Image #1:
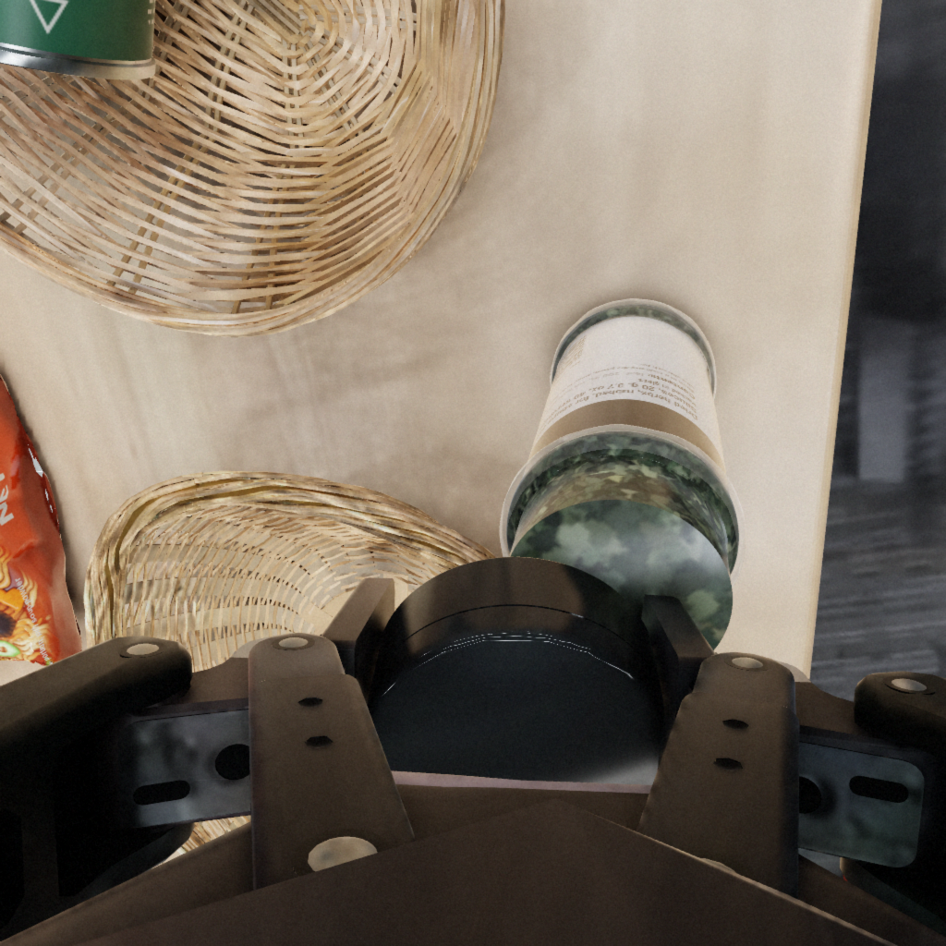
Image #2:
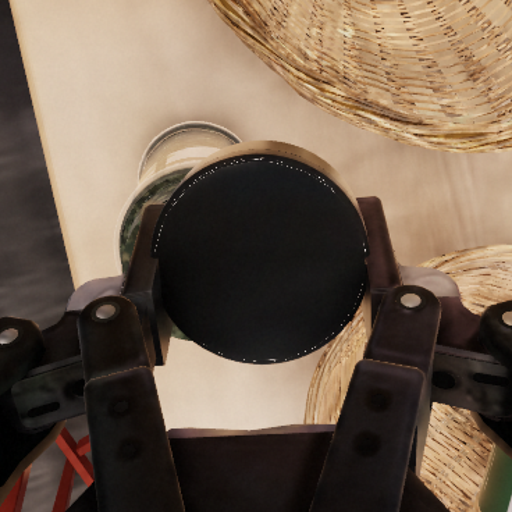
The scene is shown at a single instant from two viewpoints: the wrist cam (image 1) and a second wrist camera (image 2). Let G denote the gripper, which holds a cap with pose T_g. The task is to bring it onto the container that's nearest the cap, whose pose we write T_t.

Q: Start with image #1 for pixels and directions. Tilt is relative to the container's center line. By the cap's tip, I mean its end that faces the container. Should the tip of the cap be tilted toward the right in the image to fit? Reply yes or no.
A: yes
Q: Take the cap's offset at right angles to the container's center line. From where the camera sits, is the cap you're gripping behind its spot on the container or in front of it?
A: Behind
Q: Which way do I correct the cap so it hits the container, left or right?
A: right
